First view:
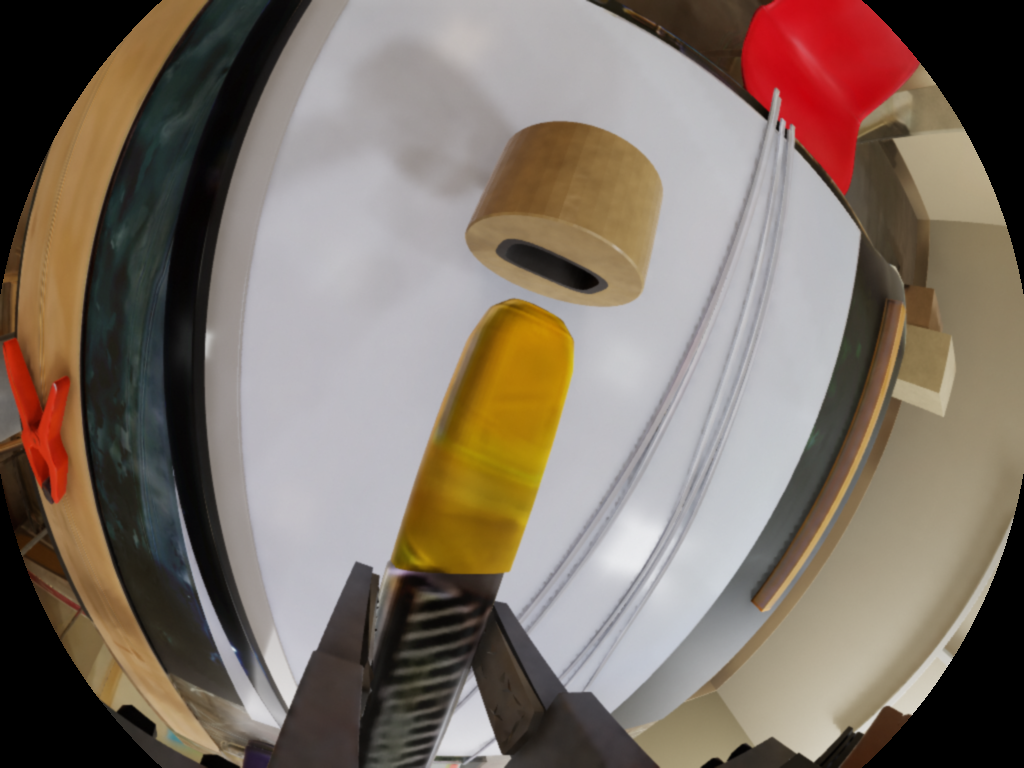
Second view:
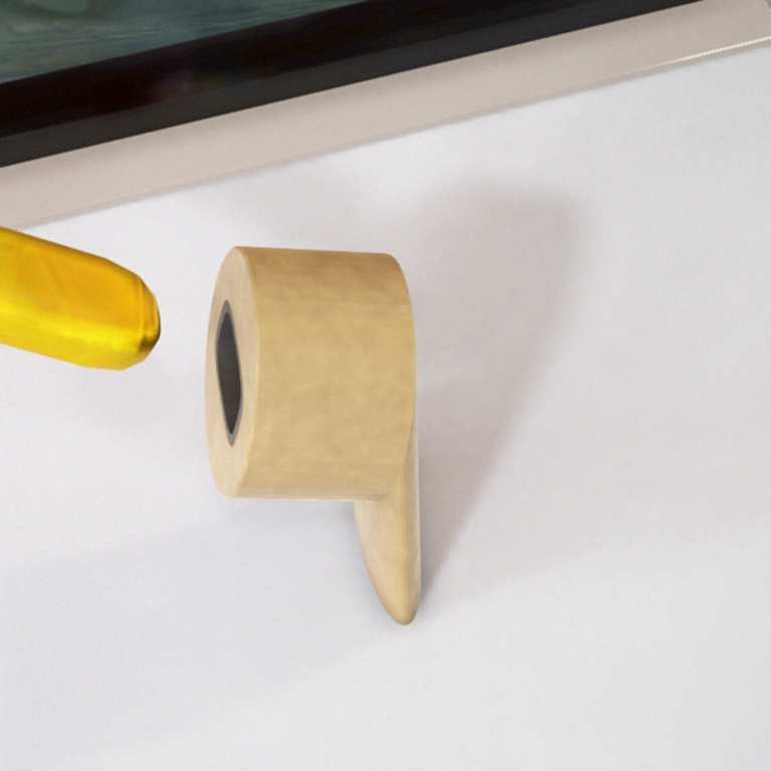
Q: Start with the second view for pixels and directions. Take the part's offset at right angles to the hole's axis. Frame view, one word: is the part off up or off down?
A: up
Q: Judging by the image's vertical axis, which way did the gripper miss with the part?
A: Up
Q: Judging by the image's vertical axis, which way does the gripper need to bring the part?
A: Down
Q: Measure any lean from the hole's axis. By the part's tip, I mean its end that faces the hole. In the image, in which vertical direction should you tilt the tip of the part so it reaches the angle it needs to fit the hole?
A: Up
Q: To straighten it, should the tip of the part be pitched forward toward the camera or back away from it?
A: The tip should be pitched forward toward the camera.
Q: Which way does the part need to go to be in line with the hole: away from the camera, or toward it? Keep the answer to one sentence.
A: It needs to go away from the camera.
